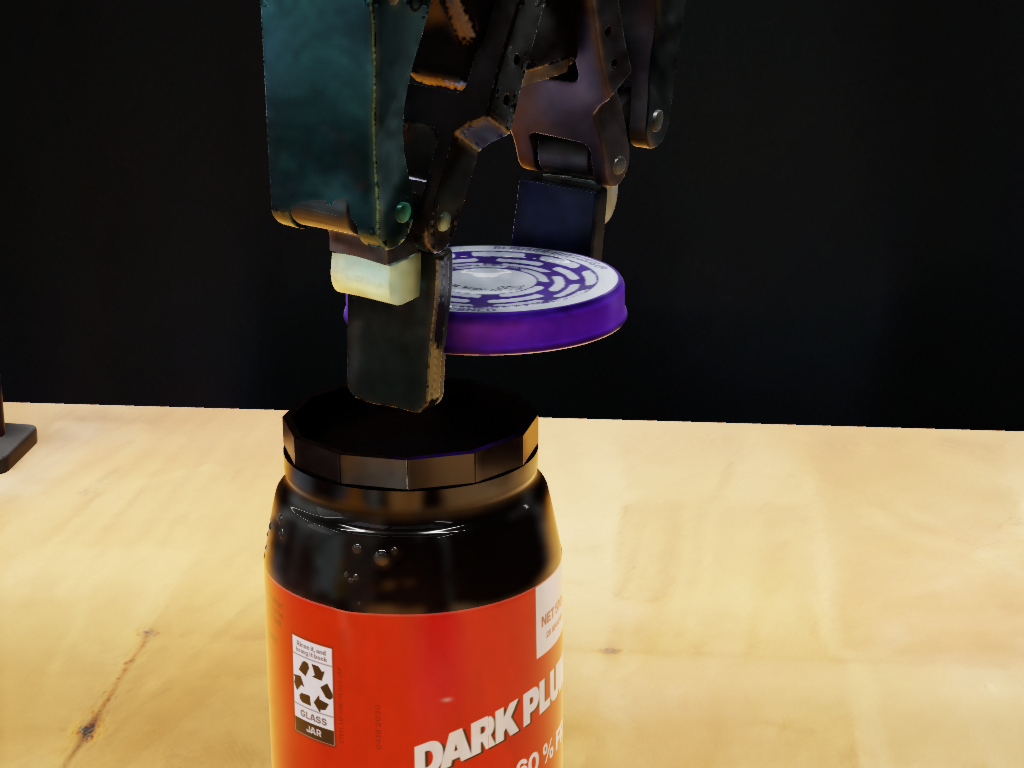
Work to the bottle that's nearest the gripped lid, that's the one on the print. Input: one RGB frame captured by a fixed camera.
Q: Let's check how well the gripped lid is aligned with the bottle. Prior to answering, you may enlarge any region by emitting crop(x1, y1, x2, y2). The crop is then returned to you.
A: crop(210, 0, 800, 590)
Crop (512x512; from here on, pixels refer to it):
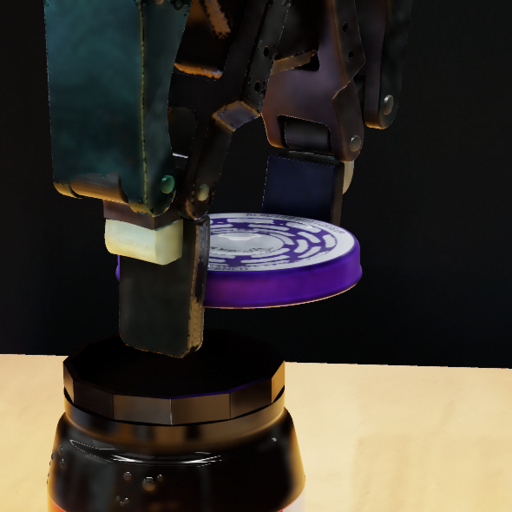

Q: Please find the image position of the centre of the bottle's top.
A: (175, 360)

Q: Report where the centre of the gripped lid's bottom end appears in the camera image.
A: (239, 273)

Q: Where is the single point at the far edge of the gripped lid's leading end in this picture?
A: (236, 242)

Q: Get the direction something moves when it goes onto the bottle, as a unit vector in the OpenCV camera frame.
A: [0.00, 0.95, 0.31]

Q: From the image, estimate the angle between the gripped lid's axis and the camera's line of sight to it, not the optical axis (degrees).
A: 74

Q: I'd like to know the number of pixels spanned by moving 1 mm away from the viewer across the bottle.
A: 1.2

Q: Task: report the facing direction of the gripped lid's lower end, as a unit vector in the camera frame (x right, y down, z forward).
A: [0.00, 0.95, 0.30]

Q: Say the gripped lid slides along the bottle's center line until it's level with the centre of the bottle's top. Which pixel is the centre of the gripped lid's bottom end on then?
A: (239, 348)

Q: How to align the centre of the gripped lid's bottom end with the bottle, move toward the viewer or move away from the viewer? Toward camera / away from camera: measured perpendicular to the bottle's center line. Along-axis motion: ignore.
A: Toward

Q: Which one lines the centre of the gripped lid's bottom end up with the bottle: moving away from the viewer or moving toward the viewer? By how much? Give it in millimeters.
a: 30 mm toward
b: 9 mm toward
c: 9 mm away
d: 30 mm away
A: b
